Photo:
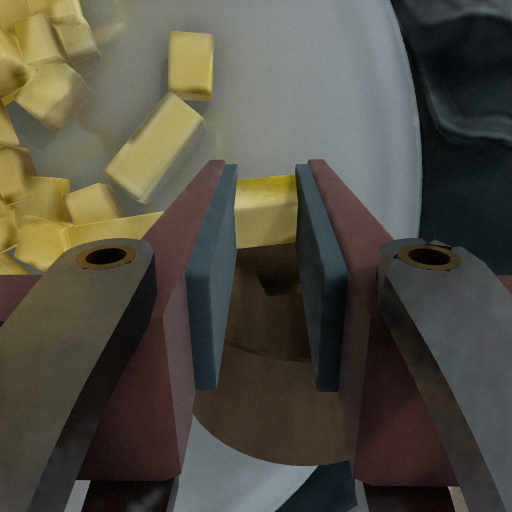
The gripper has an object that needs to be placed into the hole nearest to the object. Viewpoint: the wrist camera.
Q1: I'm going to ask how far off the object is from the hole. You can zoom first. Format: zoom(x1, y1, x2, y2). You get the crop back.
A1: zoom(130, 140, 380, 390)
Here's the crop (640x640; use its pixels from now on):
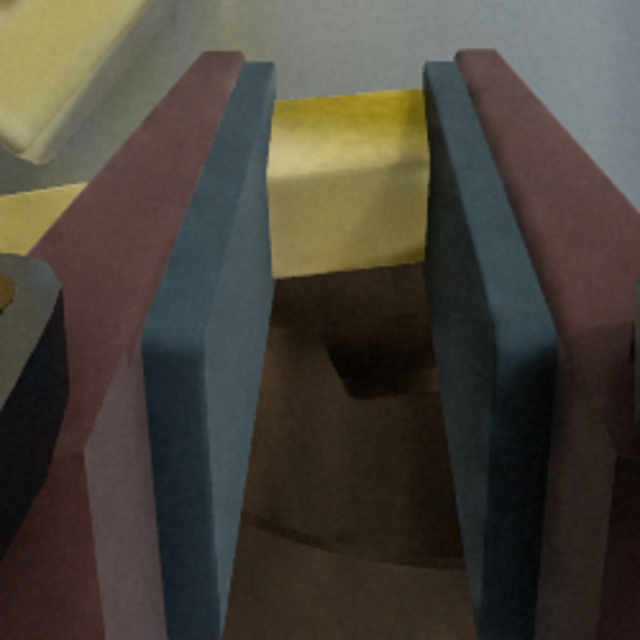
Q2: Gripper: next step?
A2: Swing the object's back end 12 degrees to the far side, pivoting on its leading end. Move the object 10 mm right and 5 mm to the near side. Then slide it straight in.
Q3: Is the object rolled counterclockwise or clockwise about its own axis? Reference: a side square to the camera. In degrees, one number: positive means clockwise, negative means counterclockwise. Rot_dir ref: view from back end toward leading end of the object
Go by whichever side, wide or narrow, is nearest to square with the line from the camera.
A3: -15
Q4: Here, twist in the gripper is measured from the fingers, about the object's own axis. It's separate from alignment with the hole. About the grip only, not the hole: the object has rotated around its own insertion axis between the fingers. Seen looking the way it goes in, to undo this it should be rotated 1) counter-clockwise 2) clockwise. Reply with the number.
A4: 2
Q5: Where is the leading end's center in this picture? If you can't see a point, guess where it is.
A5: (339, 232)
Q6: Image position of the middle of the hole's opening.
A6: (435, 348)
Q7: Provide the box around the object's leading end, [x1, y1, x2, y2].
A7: [229, 185, 454, 285]
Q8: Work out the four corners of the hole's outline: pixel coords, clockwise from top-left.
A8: (312, 323), (507, 302), (566, 374), (350, 401)
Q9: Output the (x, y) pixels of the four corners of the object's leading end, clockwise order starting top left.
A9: (229, 204), (416, 185), (454, 261), (251, 285)
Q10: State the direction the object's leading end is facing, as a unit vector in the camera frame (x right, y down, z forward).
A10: [-0.03, 0.77, 0.64]
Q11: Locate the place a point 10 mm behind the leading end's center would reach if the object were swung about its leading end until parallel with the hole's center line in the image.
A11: (341, 135)
